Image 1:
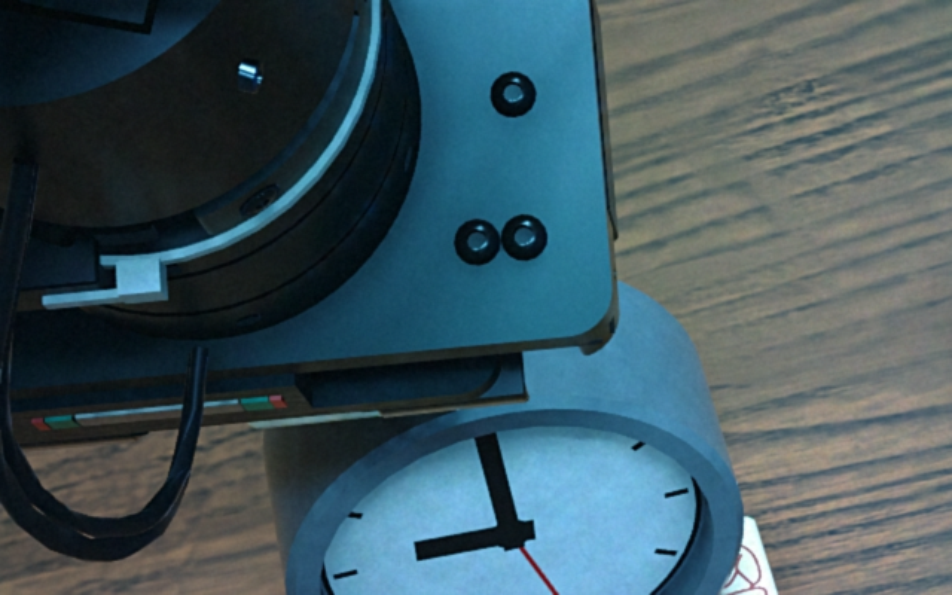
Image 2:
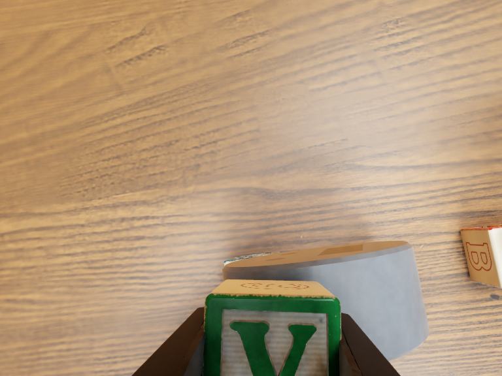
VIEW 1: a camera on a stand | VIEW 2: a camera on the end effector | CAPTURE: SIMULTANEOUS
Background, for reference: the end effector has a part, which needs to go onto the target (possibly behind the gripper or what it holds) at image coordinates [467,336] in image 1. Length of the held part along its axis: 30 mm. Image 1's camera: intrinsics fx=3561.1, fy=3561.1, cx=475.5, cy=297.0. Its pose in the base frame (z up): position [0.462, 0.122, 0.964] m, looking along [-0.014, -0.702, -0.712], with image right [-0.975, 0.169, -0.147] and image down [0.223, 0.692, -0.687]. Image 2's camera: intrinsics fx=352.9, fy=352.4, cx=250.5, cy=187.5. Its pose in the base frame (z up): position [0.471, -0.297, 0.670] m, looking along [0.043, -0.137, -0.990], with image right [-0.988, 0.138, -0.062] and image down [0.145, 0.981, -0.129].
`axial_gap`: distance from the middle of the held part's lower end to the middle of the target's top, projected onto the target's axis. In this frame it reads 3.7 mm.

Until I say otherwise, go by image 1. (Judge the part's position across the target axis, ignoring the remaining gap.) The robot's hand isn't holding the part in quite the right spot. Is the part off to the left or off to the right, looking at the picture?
It's off to the left.
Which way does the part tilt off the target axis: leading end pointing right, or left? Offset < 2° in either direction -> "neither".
neither
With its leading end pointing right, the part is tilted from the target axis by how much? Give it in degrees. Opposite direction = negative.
-1
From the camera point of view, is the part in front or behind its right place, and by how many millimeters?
In front, 1.3 mm
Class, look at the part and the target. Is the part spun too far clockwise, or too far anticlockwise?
clockwise
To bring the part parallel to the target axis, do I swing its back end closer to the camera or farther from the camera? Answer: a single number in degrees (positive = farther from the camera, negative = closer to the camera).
-1
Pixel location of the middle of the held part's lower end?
(342, 355)
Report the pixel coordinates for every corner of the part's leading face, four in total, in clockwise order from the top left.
(252, 299), (434, 279), (435, 413), (247, 432)
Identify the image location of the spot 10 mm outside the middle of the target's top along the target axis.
(457, 293)
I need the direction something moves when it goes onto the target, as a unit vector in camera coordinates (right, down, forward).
[0.15, 0.69, 0.71]
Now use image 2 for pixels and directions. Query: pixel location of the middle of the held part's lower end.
(270, 331)
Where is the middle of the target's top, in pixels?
(335, 314)
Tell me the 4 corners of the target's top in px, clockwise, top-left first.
(298, 264), (355, 256), (374, 366), (315, 374)
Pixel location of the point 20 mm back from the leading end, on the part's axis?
(271, 352)
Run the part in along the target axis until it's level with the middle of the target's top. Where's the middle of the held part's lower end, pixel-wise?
(271, 328)
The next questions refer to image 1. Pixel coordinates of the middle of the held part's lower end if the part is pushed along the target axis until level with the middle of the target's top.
(346, 371)
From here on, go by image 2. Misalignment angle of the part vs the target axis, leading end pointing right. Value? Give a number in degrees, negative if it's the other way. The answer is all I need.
-1
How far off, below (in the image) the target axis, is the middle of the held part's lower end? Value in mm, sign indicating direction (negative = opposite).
4.2
